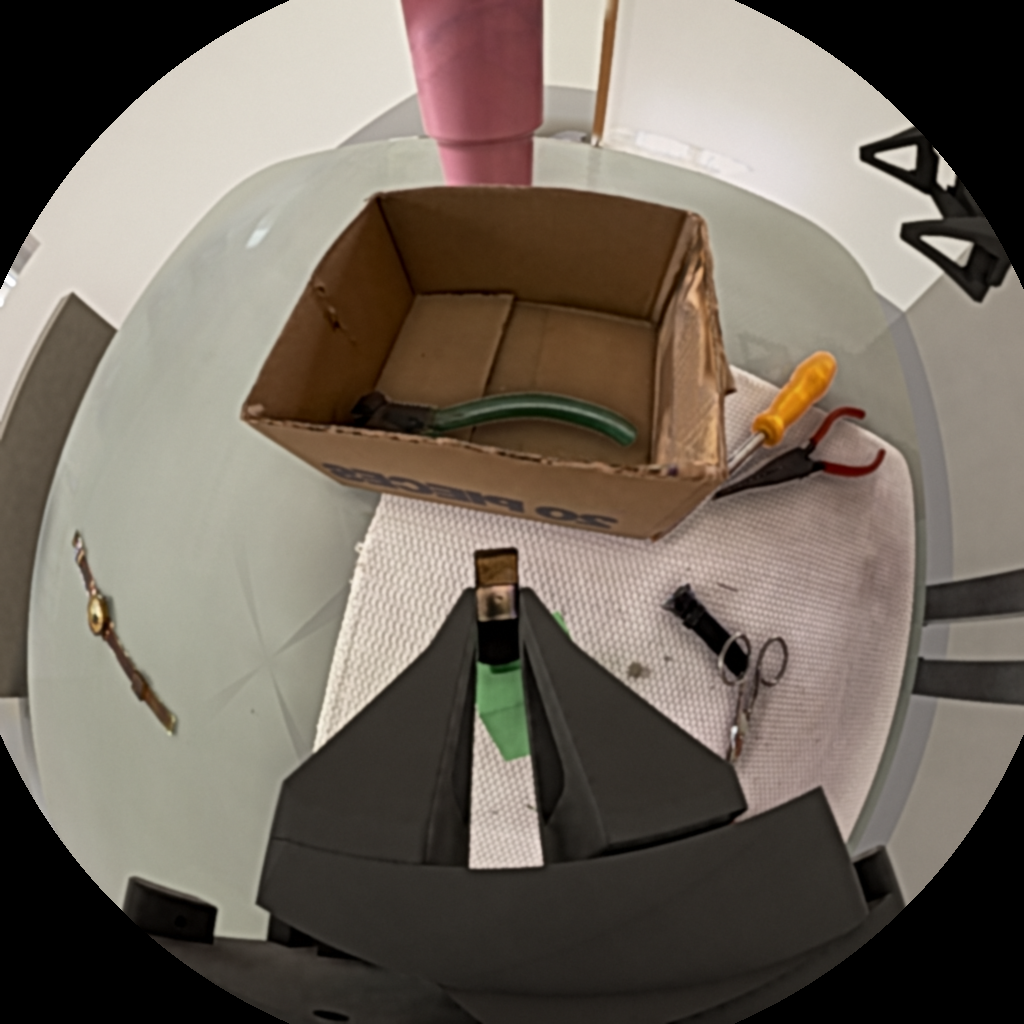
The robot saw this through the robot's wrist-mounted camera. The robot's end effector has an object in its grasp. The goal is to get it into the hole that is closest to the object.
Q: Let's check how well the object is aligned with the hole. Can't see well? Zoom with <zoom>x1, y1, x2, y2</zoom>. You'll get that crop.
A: <zoom>380, 480, 650, 750</zoom>
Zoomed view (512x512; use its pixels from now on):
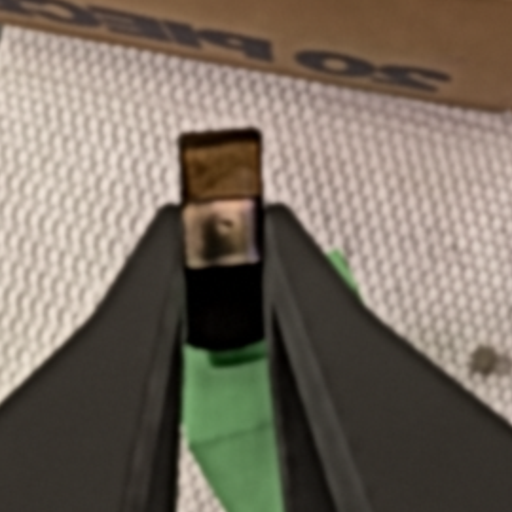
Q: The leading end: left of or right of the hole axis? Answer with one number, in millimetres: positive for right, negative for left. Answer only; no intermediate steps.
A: -7
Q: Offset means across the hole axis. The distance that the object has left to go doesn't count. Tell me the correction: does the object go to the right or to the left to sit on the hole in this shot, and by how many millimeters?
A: To the right, 7 millimeters
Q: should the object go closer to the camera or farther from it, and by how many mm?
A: farther from the camera, 4 mm
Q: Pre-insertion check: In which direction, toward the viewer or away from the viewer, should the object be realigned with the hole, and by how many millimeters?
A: Away from the viewer, 4 mm
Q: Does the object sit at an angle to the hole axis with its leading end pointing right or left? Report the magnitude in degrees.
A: 14.2° left
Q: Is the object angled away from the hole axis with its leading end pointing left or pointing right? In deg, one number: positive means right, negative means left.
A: -14.2
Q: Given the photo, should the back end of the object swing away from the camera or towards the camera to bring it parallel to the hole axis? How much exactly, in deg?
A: 4.7° away
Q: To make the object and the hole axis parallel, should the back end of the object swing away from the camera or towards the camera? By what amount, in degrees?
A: 4.7° away
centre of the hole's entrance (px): (268, 341)
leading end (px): (227, 345)
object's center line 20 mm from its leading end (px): (224, 253)
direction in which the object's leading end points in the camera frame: [0.01, 0.92, 0.39]
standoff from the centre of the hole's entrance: 6 mm
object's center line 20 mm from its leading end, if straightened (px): (190, 255)
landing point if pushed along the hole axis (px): (237, 368)
